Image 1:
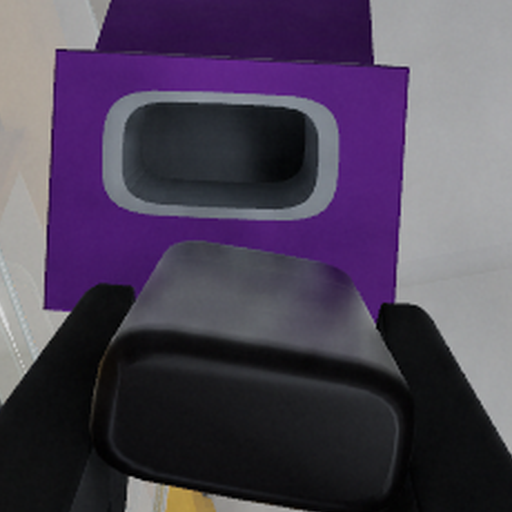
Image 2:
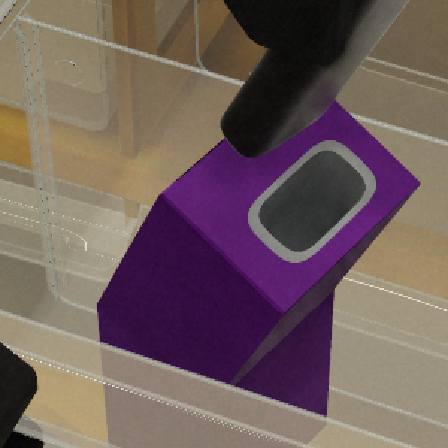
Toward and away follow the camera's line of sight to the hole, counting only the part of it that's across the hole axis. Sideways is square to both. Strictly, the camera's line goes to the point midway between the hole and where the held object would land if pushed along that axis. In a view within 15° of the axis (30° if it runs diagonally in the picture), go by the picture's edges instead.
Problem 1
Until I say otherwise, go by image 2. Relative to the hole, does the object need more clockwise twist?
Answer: No.
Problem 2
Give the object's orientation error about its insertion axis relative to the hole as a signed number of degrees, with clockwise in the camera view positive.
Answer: 7°
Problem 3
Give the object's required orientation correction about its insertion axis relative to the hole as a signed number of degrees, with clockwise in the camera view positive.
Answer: -7°
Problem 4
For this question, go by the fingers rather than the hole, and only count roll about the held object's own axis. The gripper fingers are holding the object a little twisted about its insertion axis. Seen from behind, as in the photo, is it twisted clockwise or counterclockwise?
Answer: Clockwise
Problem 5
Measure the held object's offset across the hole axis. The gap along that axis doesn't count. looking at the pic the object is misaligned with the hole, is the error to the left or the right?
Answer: to the left
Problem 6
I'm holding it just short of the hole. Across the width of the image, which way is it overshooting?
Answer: To the left.
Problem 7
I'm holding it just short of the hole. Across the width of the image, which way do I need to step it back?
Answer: To the right.
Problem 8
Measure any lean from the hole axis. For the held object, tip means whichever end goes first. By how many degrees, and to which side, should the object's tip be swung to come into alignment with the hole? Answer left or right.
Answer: 2 degrees, right
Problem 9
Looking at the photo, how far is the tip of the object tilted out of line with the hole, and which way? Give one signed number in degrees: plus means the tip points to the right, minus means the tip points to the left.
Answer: -2°
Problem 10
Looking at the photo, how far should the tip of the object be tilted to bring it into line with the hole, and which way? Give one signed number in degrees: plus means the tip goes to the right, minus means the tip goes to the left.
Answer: 2°
